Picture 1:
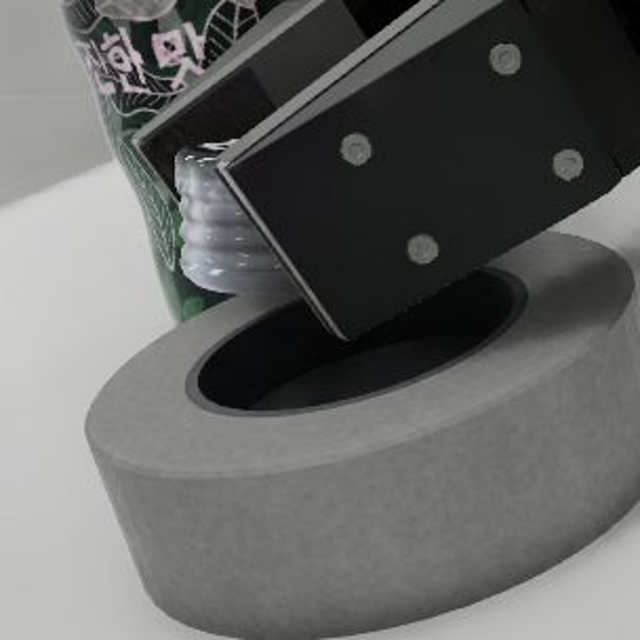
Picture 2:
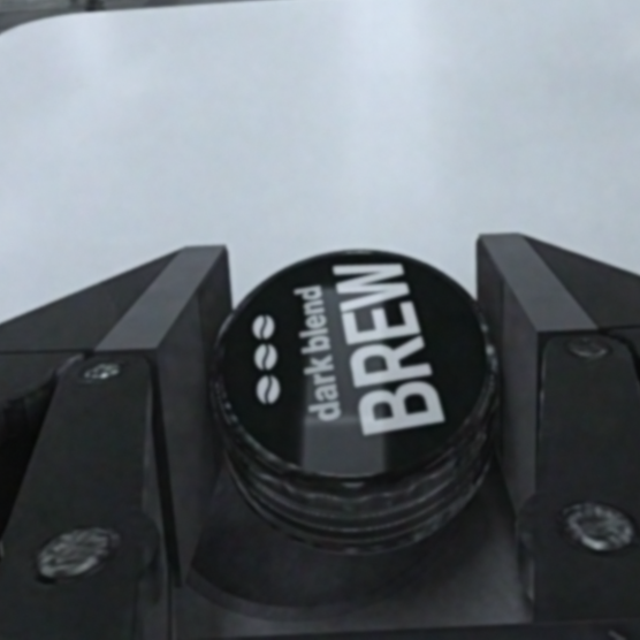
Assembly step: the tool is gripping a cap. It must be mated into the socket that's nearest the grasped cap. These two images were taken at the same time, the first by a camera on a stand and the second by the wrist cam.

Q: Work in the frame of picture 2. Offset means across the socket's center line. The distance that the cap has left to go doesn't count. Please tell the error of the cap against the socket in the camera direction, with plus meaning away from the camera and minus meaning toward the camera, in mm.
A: -1.6 mm

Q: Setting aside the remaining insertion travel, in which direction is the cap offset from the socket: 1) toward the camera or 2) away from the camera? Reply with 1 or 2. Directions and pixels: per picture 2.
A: 1

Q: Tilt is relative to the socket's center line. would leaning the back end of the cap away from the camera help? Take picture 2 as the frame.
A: yes

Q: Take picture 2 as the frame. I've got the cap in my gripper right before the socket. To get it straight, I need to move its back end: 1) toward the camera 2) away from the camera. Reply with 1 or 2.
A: 2

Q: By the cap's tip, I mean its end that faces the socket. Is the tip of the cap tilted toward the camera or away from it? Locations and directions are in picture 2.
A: away

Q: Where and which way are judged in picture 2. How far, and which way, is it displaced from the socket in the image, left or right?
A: 7.3 mm right
